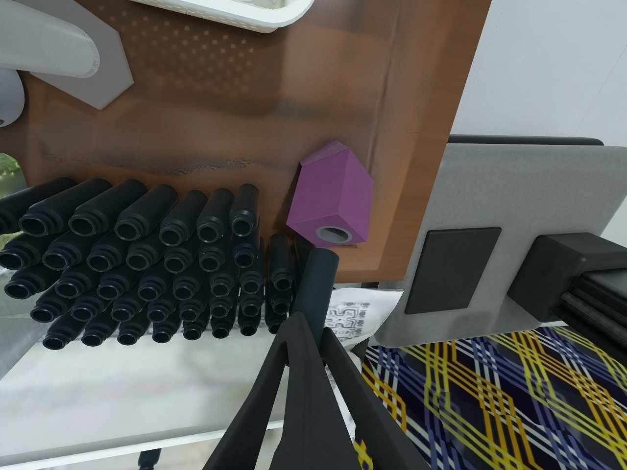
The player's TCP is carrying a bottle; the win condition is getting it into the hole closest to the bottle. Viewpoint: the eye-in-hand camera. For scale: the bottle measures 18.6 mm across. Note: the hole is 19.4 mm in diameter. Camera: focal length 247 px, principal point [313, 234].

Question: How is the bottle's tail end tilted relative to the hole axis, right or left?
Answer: left
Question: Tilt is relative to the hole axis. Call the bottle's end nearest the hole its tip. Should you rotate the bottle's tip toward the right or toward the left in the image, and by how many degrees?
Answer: Toward the left, 4°
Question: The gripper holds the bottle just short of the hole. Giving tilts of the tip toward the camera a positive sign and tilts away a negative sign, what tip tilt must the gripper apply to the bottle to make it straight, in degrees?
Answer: +8°
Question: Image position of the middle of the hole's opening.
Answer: [333, 235]
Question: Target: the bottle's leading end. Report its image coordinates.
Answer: [325, 255]
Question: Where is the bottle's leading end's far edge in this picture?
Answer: [323, 262]
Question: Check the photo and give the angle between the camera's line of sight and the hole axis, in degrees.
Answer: 64 degrees
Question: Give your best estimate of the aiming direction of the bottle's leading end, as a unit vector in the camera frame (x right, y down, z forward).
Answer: [0.26, -0.80, 0.54]
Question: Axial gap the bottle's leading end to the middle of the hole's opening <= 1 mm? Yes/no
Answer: no
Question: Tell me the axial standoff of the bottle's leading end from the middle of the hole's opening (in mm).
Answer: 17 mm
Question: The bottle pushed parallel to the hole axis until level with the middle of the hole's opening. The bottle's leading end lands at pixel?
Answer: [329, 231]
